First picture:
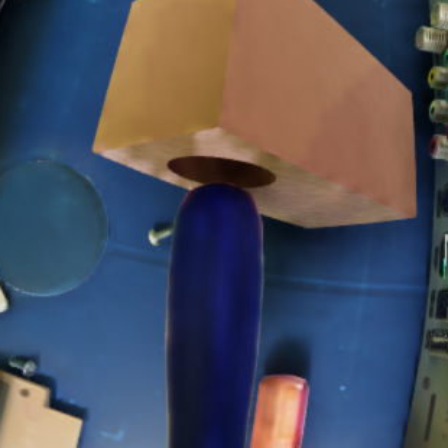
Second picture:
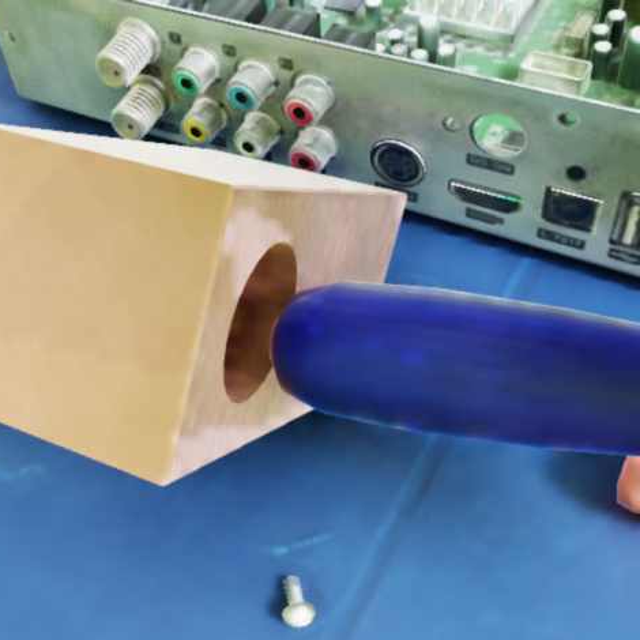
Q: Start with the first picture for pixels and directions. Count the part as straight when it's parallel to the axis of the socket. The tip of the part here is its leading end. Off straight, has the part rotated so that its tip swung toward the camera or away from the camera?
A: Away from the camera
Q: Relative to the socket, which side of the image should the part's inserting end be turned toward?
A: Right
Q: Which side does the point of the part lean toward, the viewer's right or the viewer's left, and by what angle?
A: The viewer's left, 4°
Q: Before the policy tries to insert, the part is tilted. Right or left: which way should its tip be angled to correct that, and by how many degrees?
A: Right, 4 degrees
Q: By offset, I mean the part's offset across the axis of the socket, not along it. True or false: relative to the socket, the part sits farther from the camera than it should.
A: True
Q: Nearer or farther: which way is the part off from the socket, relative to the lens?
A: Farther
